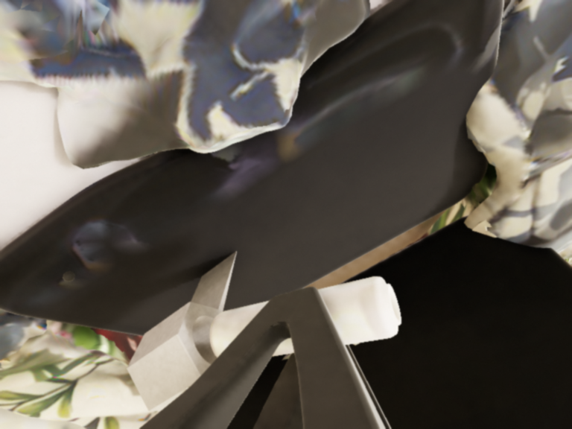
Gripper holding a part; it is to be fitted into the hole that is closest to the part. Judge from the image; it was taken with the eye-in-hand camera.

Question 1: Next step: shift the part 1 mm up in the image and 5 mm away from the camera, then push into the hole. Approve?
Not yet. Tilt the part's rear end 17.1° up in the image and 4.0° away from the camera, pivoting on its leading end. Then make that move, and push it straight in.
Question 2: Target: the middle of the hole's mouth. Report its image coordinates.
(212, 339)
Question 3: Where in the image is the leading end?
(221, 337)
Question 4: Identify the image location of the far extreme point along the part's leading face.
(232, 330)
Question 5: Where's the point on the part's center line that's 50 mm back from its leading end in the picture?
(365, 309)
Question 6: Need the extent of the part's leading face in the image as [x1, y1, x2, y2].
[206, 315, 234, 361]
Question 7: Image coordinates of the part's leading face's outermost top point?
(215, 316)
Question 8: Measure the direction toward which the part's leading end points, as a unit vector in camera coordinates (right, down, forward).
[-0.87, 0.30, 0.39]
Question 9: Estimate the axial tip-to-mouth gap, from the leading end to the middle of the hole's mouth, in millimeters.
7 mm
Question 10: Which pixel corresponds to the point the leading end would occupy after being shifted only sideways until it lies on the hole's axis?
(227, 330)
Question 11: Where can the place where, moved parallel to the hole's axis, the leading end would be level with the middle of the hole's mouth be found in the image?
(205, 347)
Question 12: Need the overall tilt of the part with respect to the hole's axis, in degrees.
17.5°
